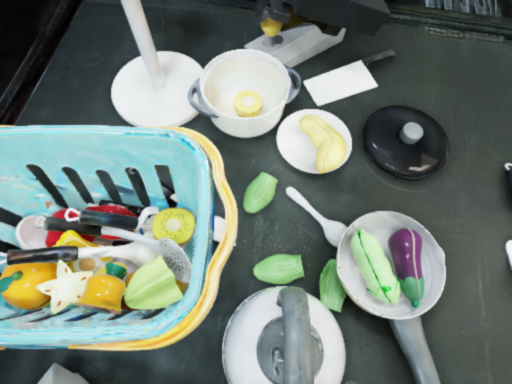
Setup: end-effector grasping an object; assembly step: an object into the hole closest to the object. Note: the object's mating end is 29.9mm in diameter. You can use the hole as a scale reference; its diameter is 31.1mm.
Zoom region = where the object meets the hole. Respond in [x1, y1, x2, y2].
[230, 0, 330, 100]
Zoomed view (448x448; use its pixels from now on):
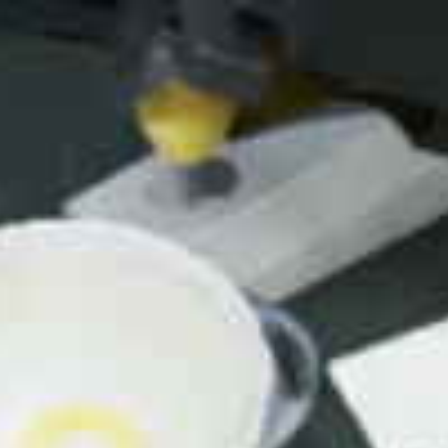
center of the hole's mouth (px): (193, 184)
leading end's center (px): (184, 163)
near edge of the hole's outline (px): (198, 210)
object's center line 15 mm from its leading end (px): (186, 116)
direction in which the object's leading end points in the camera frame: [0.01, 0.64, 0.77]
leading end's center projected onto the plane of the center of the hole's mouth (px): (189, 191)
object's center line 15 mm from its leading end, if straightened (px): (176, 119)
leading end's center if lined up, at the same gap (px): (188, 156)
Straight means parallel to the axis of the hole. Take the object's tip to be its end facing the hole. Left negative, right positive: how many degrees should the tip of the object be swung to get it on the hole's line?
12°
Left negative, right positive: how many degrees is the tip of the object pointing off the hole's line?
-12°
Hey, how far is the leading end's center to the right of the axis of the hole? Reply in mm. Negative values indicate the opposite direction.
-1.5
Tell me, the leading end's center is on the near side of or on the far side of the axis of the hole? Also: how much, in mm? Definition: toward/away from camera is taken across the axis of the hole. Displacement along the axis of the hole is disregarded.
Hard to tell from this view: somewhere between 8.0 mm to the near side and 3.0 mm to the far side. A closer look or another angle would help.
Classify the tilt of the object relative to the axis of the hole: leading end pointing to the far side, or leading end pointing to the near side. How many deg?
4 degrees to the near side
